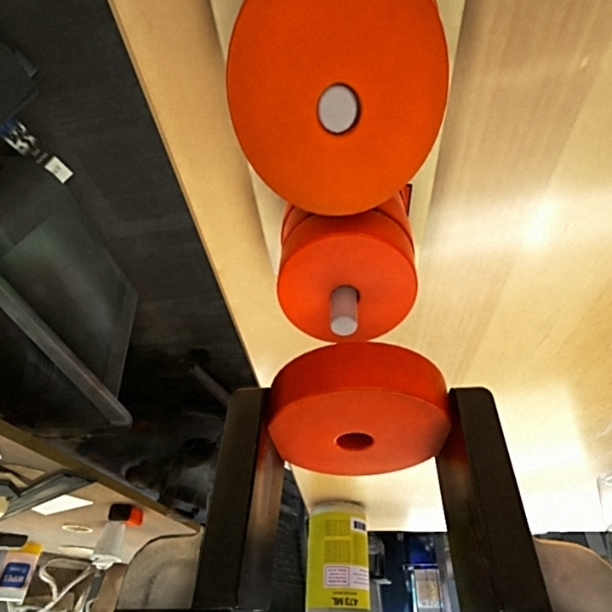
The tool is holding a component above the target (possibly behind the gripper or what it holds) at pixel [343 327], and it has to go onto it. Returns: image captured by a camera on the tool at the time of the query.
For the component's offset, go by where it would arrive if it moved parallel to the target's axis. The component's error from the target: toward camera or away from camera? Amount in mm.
Toward camera, 2 mm.

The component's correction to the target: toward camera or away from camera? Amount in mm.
Away from camera, 2 mm.

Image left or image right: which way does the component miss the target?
Image right

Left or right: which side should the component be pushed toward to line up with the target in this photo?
left
